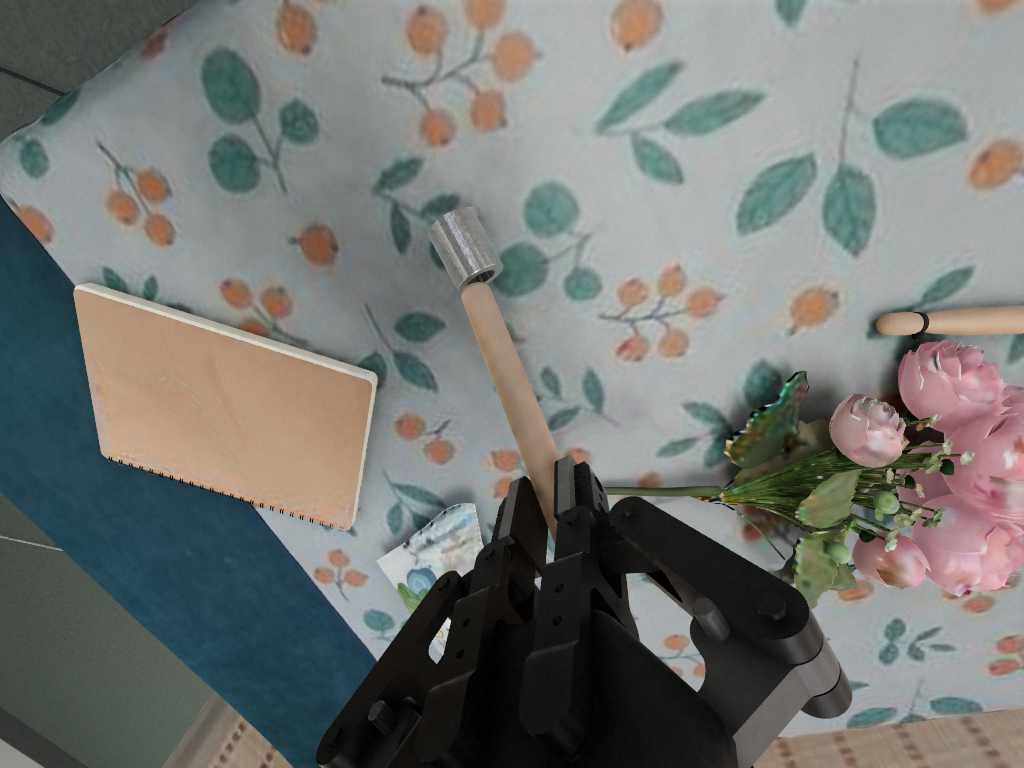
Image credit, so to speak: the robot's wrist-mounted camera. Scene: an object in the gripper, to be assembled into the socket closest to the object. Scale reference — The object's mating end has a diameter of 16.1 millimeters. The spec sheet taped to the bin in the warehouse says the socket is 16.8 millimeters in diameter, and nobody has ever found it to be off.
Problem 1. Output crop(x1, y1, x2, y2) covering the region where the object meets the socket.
crop(420, 250, 550, 380)
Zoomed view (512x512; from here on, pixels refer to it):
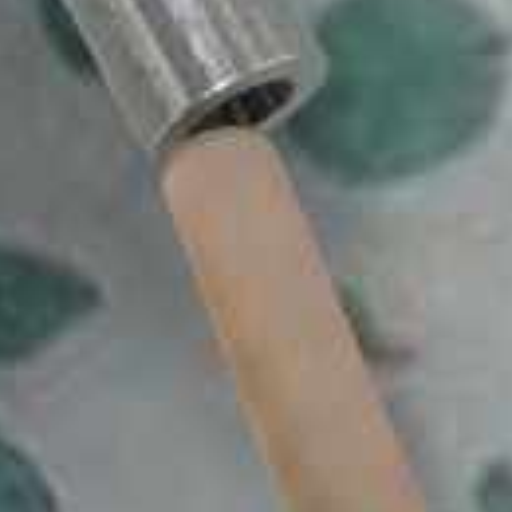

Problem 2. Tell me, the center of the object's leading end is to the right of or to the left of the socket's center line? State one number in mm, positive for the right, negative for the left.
-5.8

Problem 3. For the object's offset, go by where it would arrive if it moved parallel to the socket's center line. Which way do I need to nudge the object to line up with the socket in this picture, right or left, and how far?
Right, 5.8 mm

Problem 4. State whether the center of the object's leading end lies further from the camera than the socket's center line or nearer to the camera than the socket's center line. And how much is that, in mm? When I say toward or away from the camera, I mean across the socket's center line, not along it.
2.9 mm nearer

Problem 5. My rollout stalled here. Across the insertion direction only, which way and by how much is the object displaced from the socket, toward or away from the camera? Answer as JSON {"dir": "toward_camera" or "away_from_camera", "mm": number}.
{"dir": "toward_camera", "mm": 2.9}

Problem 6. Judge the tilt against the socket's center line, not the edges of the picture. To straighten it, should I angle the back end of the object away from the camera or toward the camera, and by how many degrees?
Away from the camera, 20 degrees

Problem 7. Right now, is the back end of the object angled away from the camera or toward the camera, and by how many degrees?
Toward the camera, 20 degrees

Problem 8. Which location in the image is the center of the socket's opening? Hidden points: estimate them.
(240, 114)

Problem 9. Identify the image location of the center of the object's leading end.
(211, 149)

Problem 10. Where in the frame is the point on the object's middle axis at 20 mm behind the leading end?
(258, 267)

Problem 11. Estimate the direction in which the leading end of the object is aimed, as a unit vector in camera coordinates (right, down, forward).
[-0.34, -0.86, 0.38]

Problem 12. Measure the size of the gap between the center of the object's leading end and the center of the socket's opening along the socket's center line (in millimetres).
3.2

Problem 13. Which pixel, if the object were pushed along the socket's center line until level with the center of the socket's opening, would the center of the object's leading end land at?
(200, 129)
